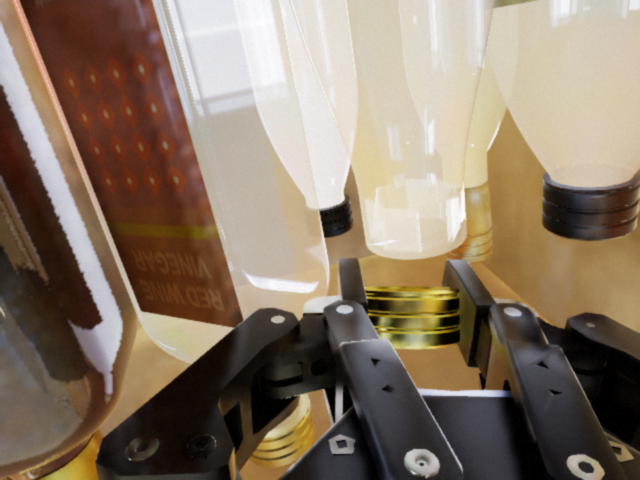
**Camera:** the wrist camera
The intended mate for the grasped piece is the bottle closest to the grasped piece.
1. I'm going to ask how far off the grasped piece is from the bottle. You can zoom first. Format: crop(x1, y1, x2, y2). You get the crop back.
crop(300, 140, 550, 390)
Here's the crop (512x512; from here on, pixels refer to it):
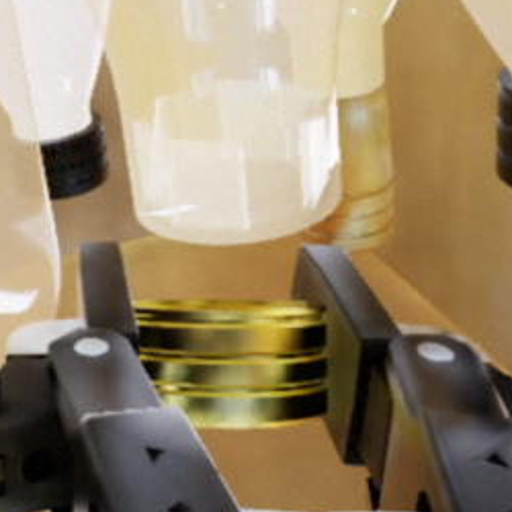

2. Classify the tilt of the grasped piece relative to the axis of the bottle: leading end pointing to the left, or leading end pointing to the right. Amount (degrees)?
right, 5°

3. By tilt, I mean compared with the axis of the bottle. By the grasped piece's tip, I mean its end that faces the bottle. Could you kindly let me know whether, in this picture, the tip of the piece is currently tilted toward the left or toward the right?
The tip is tilted toward the right.

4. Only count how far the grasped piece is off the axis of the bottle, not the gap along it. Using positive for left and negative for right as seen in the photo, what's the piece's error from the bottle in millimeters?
+4.4 mm

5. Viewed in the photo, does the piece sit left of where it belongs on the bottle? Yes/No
Yes

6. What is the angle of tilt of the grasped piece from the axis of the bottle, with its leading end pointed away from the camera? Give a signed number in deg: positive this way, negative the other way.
+28

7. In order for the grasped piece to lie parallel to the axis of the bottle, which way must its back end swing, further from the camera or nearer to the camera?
further

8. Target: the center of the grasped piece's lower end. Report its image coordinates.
(219, 303)

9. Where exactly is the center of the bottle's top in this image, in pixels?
(235, 197)

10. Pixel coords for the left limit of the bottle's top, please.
(133, 207)

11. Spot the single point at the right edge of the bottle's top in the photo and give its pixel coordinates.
(341, 186)

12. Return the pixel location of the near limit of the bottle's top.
(242, 244)

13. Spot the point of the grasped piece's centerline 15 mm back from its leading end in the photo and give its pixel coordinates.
(220, 394)

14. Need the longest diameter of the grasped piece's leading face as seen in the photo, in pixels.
209 px

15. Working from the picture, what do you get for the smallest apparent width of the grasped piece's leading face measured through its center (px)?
11 px

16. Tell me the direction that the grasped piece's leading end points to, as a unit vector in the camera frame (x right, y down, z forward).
[0.00, -1.00, 0.05]

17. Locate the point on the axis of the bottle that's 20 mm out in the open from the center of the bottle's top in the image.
(246, 305)

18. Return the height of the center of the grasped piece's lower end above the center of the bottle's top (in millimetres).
18.9 mm

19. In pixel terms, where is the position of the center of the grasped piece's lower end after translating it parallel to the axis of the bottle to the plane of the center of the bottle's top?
(208, 201)
